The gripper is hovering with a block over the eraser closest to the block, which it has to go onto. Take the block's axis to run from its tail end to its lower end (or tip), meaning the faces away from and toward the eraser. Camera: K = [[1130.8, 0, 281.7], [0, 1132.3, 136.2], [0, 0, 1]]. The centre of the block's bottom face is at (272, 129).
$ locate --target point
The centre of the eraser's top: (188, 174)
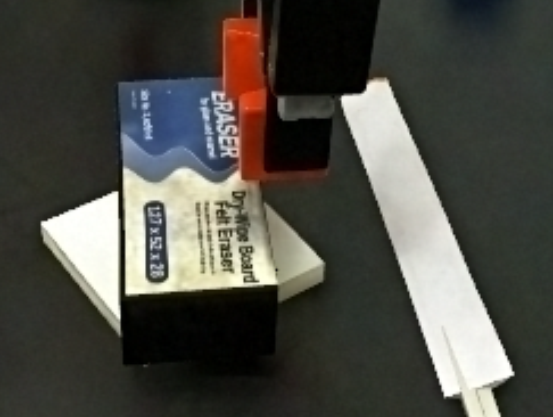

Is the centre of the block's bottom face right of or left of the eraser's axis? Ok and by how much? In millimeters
right, 30.0 mm
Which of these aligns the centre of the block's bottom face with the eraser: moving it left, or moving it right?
left
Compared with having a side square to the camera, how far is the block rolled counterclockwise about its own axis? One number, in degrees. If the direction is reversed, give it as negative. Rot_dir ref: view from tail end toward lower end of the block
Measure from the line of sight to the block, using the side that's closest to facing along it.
9.0
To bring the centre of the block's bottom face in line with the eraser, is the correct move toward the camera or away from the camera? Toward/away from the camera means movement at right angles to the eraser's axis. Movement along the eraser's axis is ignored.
toward
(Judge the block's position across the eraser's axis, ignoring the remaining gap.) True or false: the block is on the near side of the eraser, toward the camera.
False
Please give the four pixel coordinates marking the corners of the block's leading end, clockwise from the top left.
(222, 86), (300, 82), (328, 178), (241, 183)
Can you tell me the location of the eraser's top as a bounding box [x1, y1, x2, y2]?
[115, 74, 282, 303]
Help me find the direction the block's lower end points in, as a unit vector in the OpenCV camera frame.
[-0.03, 0.82, 0.57]
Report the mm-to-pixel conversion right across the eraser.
2.8
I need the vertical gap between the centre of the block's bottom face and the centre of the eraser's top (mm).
17.9 mm
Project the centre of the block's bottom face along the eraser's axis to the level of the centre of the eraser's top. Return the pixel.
(271, 170)
